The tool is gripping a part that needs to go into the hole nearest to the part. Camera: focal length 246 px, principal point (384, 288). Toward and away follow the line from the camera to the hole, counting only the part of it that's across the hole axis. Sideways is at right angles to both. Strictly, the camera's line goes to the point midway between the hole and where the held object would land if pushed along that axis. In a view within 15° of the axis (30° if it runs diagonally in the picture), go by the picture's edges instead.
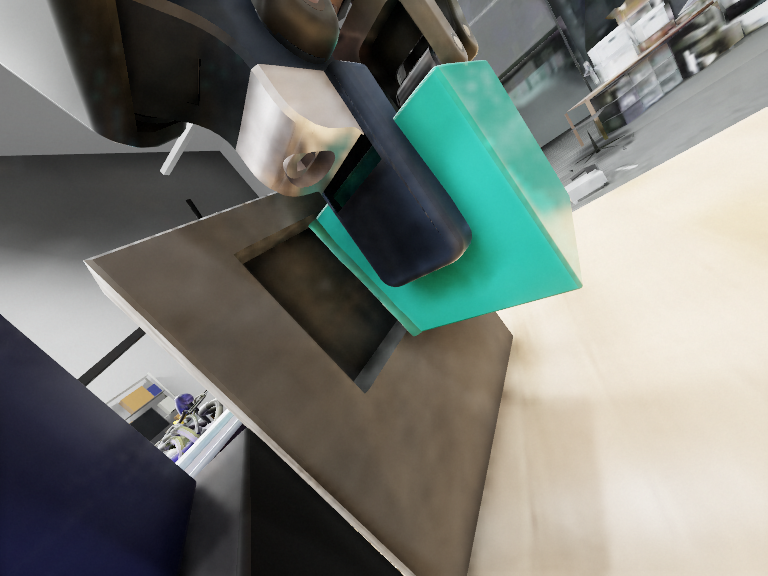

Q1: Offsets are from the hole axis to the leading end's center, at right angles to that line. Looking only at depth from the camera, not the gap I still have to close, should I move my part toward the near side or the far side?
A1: Toward the near side.

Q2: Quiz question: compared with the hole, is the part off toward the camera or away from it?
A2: Away from it

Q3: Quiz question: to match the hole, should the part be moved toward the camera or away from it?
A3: Toward it

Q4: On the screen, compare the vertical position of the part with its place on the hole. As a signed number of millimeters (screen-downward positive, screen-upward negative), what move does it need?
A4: +1.7 mm

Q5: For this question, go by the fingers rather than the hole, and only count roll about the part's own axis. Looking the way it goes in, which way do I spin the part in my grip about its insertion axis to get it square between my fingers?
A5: Clockwise

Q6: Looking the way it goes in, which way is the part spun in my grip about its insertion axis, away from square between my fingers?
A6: Counterclockwise

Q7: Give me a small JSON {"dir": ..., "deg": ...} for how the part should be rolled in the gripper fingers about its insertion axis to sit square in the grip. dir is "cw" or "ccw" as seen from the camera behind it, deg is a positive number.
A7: {"dir": "cw", "deg": 9}

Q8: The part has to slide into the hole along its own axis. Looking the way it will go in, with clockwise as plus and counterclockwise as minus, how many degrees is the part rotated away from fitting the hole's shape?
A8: -6°

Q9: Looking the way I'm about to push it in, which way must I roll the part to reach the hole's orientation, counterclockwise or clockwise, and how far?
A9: Clockwise, 6°.

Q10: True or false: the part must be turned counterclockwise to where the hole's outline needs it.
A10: False
